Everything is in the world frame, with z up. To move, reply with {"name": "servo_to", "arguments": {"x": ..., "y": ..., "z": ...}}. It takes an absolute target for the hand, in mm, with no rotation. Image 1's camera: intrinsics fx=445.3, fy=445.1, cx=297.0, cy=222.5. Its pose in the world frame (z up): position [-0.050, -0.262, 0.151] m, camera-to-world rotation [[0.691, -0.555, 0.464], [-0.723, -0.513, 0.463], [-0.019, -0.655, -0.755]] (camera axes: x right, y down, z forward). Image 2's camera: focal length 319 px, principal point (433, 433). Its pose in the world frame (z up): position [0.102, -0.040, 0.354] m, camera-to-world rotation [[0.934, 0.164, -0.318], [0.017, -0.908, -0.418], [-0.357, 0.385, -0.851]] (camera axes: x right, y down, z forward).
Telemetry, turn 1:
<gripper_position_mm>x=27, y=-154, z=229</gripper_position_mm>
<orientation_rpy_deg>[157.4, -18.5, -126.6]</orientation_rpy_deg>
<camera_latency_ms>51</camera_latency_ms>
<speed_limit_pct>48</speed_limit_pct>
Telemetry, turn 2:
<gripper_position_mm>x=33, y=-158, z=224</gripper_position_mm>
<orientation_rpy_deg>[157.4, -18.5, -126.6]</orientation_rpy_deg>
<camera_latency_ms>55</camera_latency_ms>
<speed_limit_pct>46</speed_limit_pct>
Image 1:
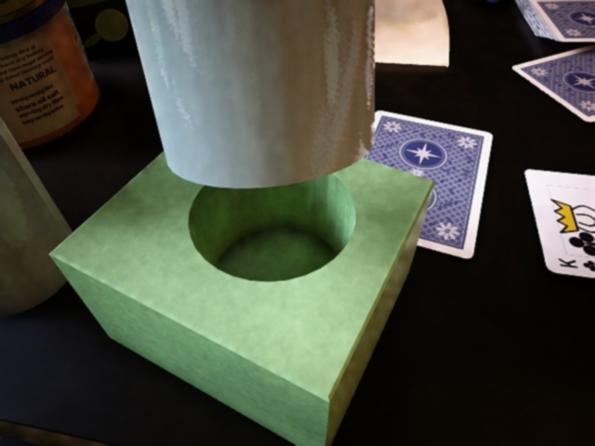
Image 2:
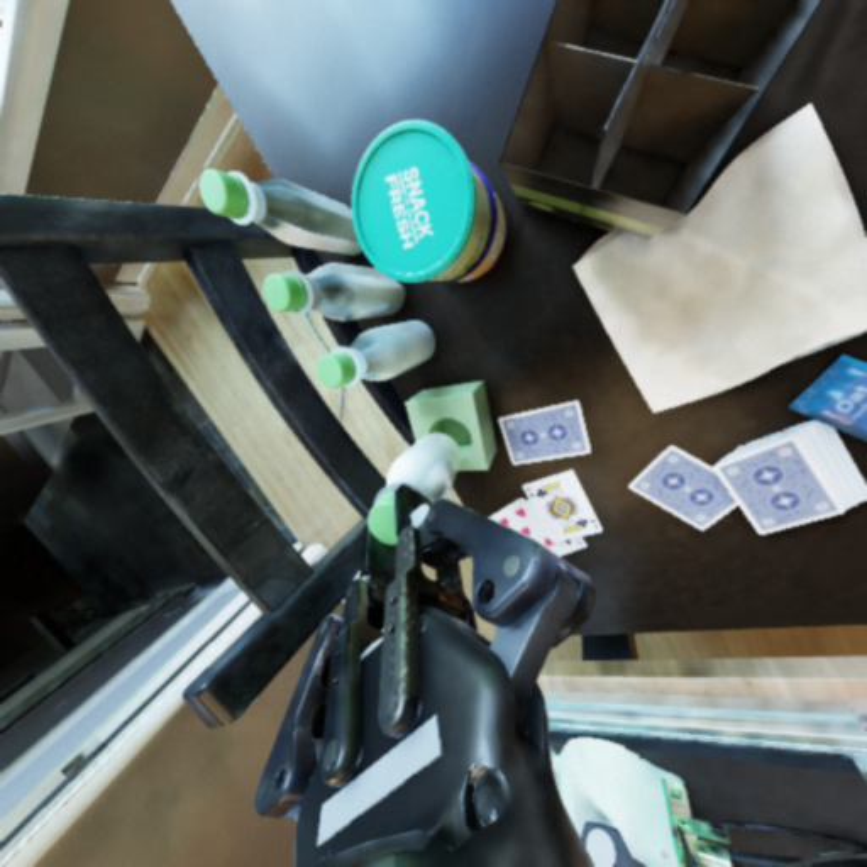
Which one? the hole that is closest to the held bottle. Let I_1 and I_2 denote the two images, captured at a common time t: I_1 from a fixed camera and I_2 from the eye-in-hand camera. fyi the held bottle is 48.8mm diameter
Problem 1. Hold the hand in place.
{"name": "servo_to", "arguments": {"x": 33, "y": -158, "z": 224}}
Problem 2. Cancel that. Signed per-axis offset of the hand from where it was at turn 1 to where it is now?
x=6, y=-4, z=-5
